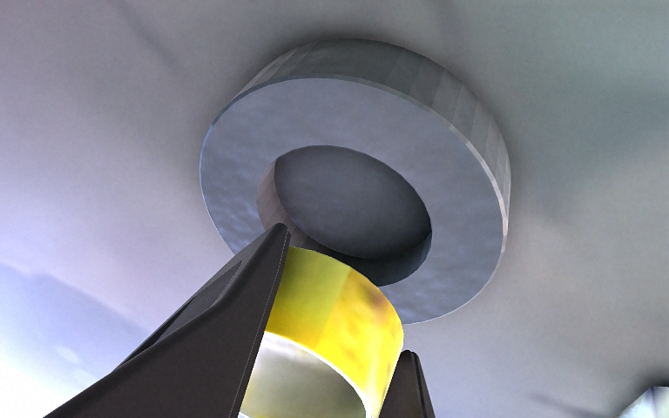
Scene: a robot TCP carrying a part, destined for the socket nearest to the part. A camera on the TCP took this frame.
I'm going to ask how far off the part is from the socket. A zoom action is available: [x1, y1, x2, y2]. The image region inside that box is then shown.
[140, 38, 520, 418]
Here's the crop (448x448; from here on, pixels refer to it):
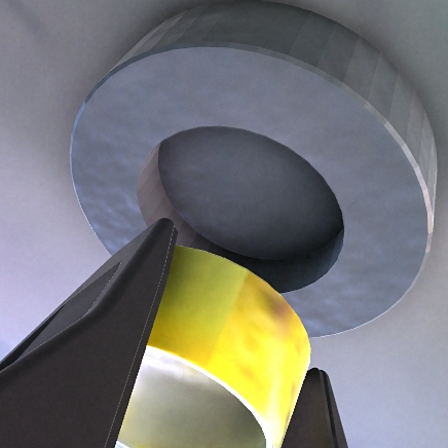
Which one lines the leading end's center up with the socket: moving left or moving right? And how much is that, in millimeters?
Left, 2.2 mm
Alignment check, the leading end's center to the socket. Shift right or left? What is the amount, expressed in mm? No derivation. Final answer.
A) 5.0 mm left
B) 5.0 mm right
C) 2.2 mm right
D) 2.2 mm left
D
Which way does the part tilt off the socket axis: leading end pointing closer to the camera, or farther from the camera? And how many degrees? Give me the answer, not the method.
Closer, 1°
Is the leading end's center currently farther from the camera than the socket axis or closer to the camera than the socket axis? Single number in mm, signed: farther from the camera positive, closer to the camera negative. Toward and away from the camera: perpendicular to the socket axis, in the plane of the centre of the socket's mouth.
+5.2
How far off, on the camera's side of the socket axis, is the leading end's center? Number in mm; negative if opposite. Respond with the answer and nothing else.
-5.2
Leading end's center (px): (202, 323)
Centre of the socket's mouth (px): (235, 218)
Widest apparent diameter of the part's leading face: 225 px
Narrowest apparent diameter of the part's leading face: 127 px
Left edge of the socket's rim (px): (138, 174)
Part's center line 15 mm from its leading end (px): (168, 398)
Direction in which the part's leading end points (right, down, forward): [0.32, -0.63, 0.71]
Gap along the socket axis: 21.5 mm
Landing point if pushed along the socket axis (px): (238, 240)
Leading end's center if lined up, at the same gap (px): (197, 301)
